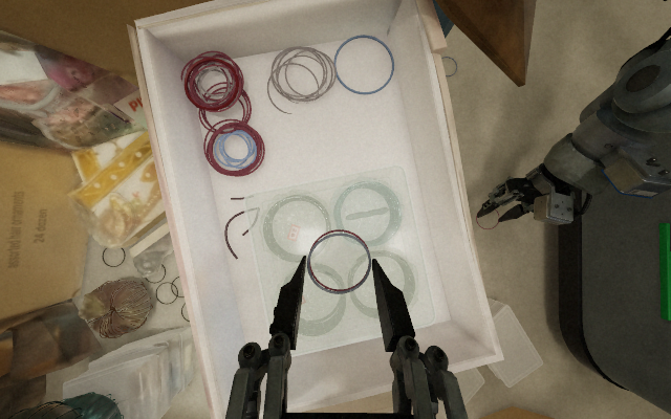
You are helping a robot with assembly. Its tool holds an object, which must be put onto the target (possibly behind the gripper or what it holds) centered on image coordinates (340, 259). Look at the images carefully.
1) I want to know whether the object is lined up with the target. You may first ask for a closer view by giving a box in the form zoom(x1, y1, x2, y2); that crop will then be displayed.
zoom(170, 19, 570, 419)
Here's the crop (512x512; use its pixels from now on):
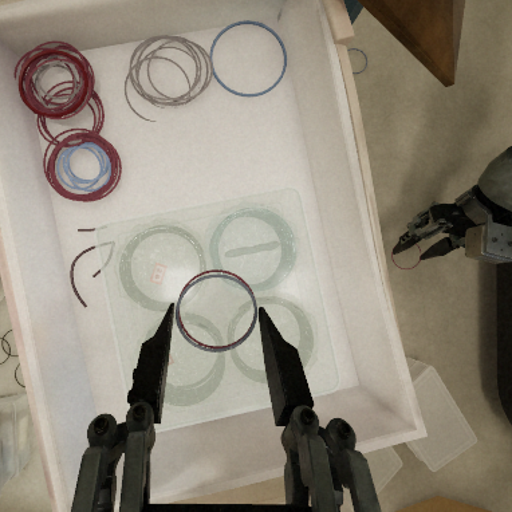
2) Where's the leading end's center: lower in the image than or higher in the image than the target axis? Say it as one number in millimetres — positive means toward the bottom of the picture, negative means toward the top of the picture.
-0.5
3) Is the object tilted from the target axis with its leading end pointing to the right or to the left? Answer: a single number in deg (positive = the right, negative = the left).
-1
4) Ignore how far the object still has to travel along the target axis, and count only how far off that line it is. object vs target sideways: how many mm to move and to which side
1.6 mm, right
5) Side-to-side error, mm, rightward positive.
-1.6 mm
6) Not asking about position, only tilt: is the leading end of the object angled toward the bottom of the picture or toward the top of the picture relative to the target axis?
up
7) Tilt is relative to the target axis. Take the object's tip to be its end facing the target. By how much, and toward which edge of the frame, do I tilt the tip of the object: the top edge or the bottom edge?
11° toward the bottom edge
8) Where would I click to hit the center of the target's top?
[217, 307]
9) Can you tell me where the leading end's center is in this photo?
[216, 313]
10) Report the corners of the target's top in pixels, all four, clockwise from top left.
[90, 224], [299, 182], [344, 391], [132, 439]
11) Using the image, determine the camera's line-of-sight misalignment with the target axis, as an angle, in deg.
12°
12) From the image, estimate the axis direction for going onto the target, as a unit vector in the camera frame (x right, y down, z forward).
[-0.02, 0.03, 1.00]
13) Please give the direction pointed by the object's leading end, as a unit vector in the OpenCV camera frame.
[-0.05, -0.15, 0.99]
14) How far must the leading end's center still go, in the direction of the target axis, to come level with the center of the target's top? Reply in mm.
Hard to tell when looking along the axis: about 12 to 32 mm. A side view would settle it.
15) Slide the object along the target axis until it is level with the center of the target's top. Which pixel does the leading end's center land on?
[215, 307]
